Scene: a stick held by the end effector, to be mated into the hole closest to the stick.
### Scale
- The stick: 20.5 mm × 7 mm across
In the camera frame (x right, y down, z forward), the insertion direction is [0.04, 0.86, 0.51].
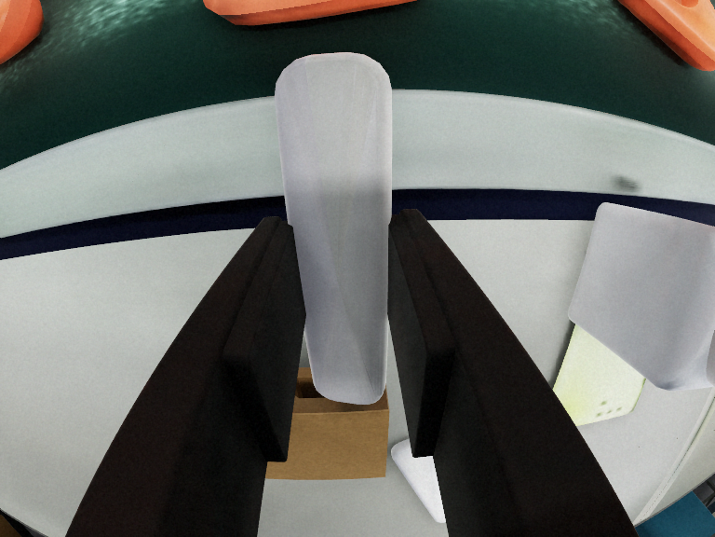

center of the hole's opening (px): (327, 386)
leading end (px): (350, 397)
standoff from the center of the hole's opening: 6.6 mm
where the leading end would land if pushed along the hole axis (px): (351, 409)
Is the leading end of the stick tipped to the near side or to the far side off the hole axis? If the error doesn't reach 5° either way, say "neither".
neither
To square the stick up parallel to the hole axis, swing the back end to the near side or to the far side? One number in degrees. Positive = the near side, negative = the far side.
-1
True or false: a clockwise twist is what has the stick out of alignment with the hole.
True
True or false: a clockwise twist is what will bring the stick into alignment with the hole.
False
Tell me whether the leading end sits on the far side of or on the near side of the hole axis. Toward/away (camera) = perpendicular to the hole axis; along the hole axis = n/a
near side
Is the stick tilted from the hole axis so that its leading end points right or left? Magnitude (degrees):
0°
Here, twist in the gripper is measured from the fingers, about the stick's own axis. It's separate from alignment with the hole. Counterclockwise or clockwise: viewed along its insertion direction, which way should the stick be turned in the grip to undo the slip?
It should be turned counterclockwise in the grip.
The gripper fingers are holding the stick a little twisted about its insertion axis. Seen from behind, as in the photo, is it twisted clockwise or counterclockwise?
Clockwise
